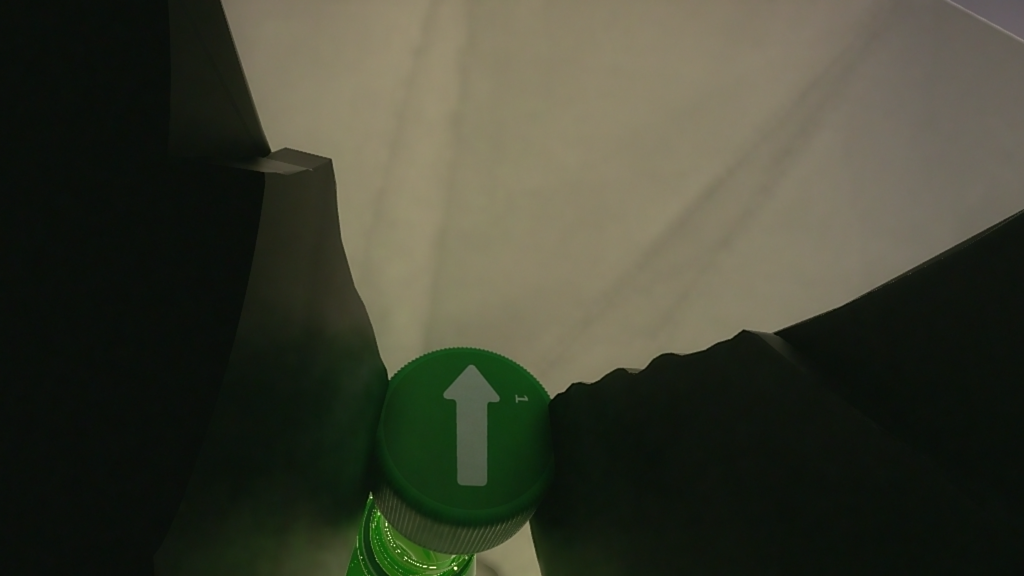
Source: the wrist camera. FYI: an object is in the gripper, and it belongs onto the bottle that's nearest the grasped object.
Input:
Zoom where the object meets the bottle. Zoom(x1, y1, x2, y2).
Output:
zoom(270, 246, 600, 576)
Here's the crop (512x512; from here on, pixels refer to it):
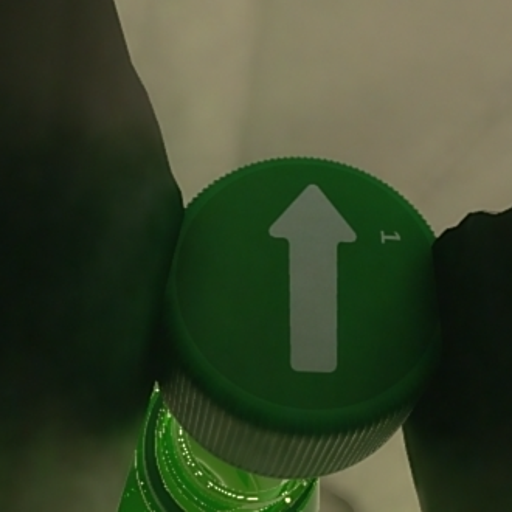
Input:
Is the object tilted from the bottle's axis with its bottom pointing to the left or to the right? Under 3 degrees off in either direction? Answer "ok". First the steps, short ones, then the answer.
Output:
Bottom at x=293, y=329
10 mm back along its center line: x=308, y=284
If it were straight, that would be at x=321, y=290
The difference has a component of 12.3 px to the left
At about 9.75 px/mm, that's 12.3 / 9.75 = 1.3 mm
Its upper end leans asin(1.3 / 10) = 7° that way, so its bottom points to the right
Final answer: right
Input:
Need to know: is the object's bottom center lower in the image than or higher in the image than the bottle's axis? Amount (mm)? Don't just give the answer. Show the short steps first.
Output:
Bottom at x=293, y=329, bottle at x=254, y=414
Gap along the axis ≈ 46.1 mm
Pushed straight on, it lands at x=211, y=445
Its miss has a component of 35.7 px toward the bottom of the picture
Scale that way ≈ 6.93 px/mm
Offset = 35.7 / 6.93 = 5.2 mm
Final answer: 5.2 mm lower
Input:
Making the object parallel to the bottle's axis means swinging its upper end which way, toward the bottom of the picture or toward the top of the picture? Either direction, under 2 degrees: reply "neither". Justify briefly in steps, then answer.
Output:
Bottom at x=293, y=329
10 mm back along its center line: x=308, y=284
If it were straight, that would be at x=321, y=290
The difference has a component of 4.5 px toward the top of the picture
At about 9.47 px/mm, that's 4.5 / 9.47 = 0.5 mm
Its upper end leans asin(0.5 / 10) = 3° that way, so its bottom points toward the bottom of the picture
Final answer: down
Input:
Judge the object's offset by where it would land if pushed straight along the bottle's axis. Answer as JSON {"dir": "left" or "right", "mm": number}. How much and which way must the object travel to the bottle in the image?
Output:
{"dir": "right", "mm": 6.1}
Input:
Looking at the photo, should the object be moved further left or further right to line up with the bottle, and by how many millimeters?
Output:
Further right, 6.1 mm
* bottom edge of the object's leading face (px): x=282, y=481
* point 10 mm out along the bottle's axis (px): x=270, y=394
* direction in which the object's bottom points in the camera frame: [-0.23, 0.69, 0.68]
